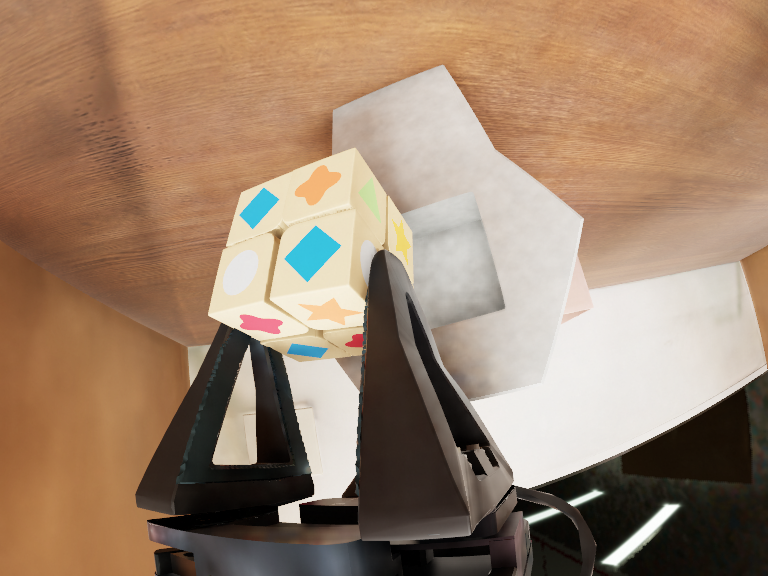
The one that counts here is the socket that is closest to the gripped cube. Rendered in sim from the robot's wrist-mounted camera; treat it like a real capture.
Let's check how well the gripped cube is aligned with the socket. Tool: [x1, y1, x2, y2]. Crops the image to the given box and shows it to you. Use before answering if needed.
[220, 120, 570, 470]
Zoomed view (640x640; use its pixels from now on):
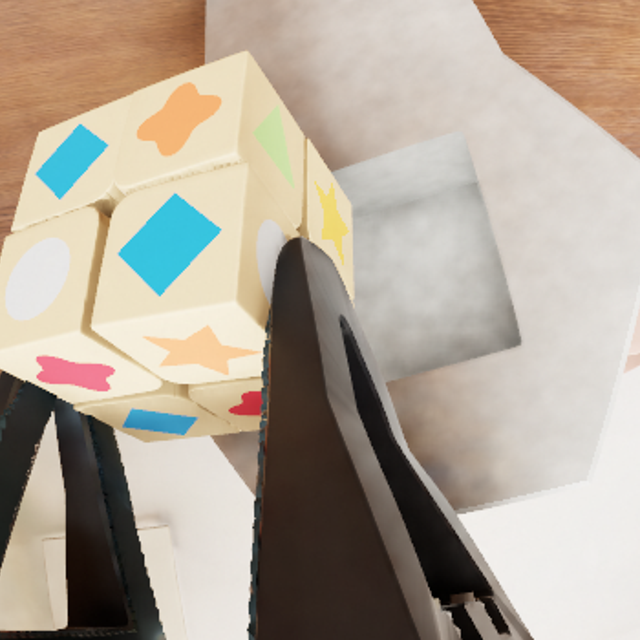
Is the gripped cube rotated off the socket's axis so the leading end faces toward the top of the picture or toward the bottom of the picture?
down
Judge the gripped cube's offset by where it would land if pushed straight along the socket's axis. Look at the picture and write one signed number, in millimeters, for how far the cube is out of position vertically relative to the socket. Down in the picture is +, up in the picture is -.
+14.1 mm
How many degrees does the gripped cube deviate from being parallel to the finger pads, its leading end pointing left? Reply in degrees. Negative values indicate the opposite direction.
1
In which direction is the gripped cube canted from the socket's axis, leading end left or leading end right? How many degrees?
right, 1°
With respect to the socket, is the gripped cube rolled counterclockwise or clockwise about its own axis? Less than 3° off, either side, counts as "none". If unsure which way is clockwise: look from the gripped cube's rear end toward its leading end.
clockwise
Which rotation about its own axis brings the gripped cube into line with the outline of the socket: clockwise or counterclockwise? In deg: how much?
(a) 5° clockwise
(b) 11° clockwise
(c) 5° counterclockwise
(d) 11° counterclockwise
c
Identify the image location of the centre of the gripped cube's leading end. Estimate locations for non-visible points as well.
(248, 323)
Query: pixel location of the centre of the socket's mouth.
(381, 263)
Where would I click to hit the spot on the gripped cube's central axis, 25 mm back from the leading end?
(186, 269)
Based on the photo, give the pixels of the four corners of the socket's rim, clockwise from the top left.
(261, 196), (462, 128), (523, 346), (295, 404)
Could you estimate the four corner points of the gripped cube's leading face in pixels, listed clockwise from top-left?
(165, 251), (352, 204), (359, 418), (144, 444)
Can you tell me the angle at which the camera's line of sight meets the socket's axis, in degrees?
24°
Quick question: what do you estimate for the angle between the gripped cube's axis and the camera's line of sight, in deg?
38°
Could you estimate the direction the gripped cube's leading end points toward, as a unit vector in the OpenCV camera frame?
[0.41, 0.43, 0.81]
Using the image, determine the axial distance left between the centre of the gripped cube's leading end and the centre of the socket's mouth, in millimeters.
13.3 mm
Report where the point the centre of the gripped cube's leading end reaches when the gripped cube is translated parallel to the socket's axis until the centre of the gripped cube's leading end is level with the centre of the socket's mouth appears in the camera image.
(274, 335)
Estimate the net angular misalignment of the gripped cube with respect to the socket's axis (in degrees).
13°
